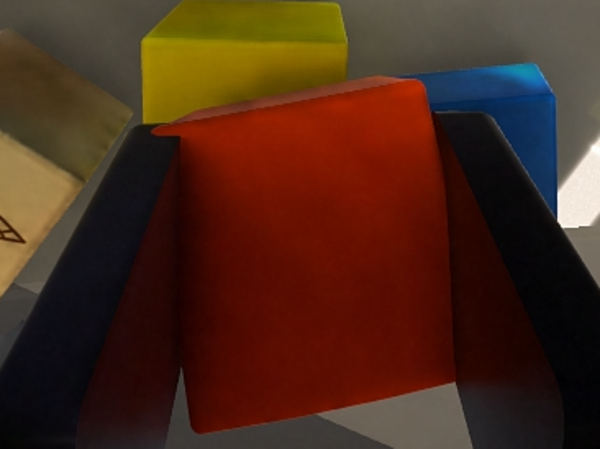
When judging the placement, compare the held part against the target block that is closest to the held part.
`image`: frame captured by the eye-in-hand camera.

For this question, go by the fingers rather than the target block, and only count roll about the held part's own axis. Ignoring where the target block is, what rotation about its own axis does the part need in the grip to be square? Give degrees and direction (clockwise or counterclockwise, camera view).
10° clockwise
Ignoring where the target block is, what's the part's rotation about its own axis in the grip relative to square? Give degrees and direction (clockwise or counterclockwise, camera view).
10° counterclockwise
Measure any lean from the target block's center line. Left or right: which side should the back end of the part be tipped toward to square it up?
Right
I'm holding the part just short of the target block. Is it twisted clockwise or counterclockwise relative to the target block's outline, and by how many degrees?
Counterclockwise, 12 degrees.
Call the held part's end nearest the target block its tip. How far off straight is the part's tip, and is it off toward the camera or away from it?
21°, away from the camera
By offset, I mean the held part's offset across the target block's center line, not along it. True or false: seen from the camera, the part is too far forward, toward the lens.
False
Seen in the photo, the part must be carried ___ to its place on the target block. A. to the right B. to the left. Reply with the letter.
B
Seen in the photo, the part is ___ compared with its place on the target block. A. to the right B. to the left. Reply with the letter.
A
